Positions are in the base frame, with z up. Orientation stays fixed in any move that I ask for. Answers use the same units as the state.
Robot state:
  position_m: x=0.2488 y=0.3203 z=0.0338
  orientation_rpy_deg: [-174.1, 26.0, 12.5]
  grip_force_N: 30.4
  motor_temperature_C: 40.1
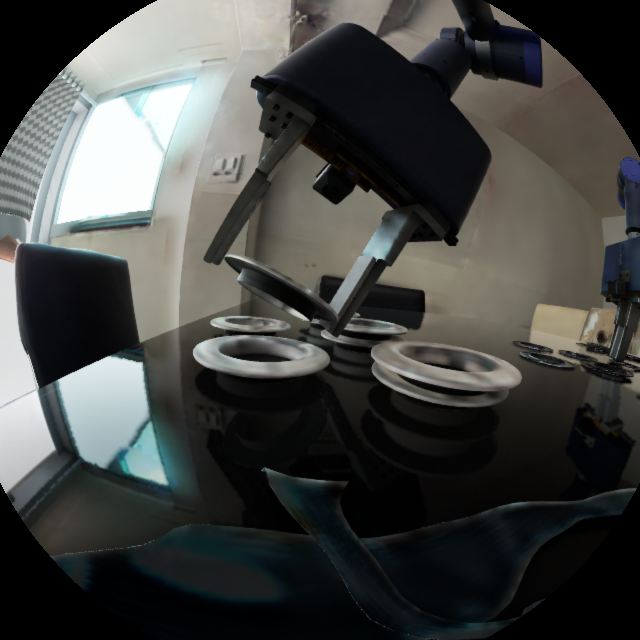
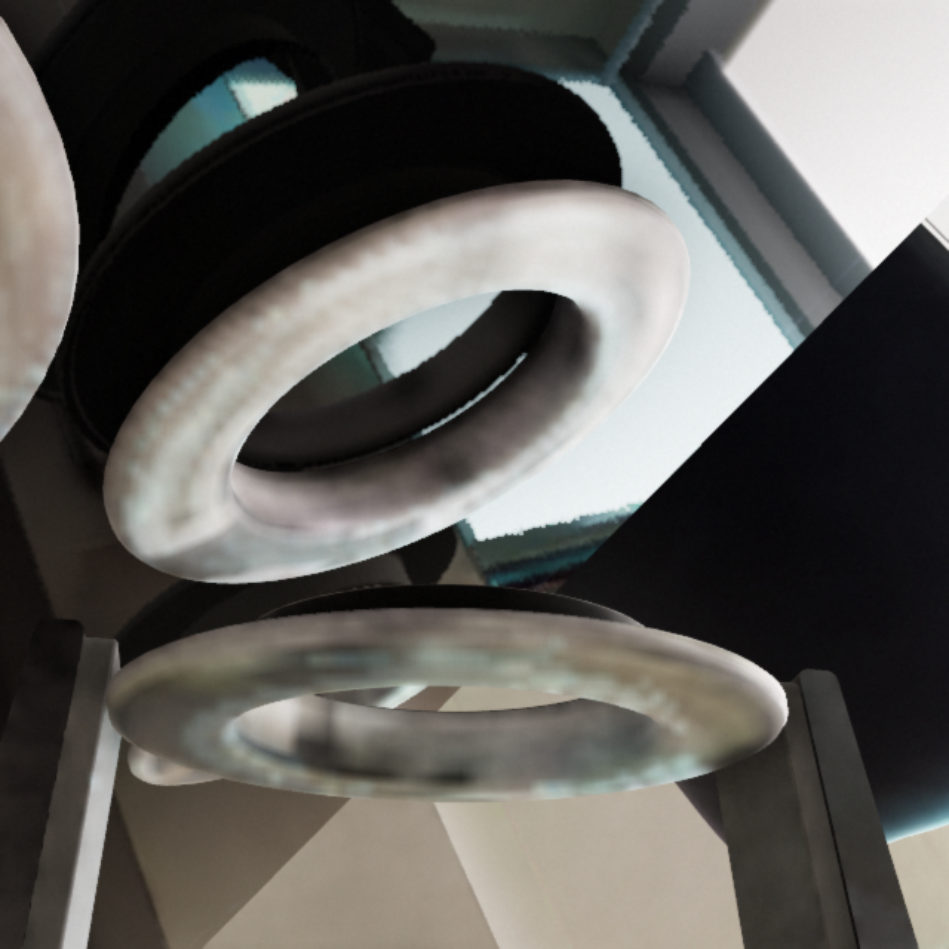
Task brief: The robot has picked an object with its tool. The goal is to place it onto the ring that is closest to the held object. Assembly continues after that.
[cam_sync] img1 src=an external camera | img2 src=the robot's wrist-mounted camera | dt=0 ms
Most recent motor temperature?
40.1 C
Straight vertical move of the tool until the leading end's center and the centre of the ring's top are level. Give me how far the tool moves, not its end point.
x=0.0000 y=0.0000 z=-0.0216
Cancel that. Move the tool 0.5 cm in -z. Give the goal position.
x=0.2488 y=0.3203 z=0.0288
